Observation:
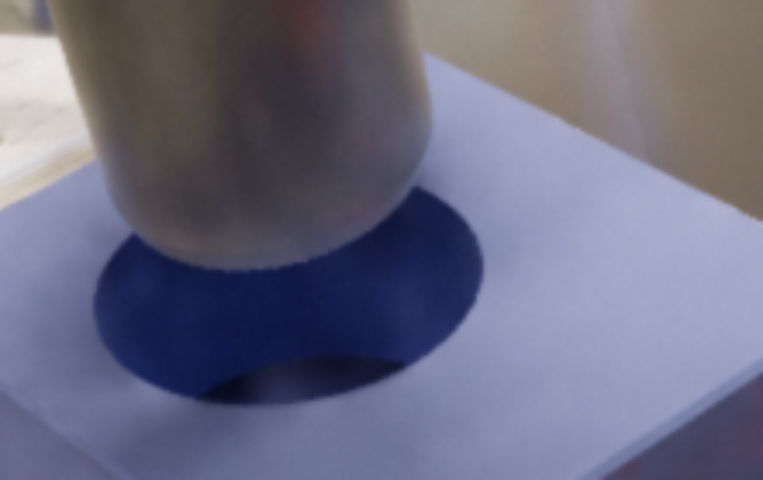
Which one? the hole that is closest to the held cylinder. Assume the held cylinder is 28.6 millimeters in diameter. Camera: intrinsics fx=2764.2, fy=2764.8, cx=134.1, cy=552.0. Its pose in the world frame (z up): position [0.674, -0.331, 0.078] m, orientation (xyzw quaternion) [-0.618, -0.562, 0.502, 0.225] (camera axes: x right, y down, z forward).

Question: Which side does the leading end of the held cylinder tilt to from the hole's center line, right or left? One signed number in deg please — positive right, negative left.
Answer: 4.8
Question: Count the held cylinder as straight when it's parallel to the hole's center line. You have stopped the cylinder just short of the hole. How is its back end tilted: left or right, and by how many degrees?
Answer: Left, 4.8°
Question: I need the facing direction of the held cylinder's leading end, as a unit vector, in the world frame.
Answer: [-0.35, -0.17, -0.92]
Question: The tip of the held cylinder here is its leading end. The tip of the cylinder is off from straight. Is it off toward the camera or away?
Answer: away
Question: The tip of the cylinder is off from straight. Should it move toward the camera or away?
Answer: toward
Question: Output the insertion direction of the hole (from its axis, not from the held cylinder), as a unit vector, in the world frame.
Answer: [-0.24, -0.24, -0.94]
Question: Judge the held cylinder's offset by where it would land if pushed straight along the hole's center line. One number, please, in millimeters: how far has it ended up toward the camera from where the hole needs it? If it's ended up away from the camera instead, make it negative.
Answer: -11 mm
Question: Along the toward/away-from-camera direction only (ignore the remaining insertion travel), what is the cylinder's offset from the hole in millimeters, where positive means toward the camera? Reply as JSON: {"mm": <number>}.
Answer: {"mm": -11}
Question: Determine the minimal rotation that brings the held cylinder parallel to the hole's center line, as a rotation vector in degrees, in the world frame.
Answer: [-4, -6, 3]
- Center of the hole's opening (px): (286, 281)
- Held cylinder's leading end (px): (272, 162)
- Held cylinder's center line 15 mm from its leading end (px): (236, 24)
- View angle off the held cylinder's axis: 50.8°
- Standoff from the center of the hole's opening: 5 mm
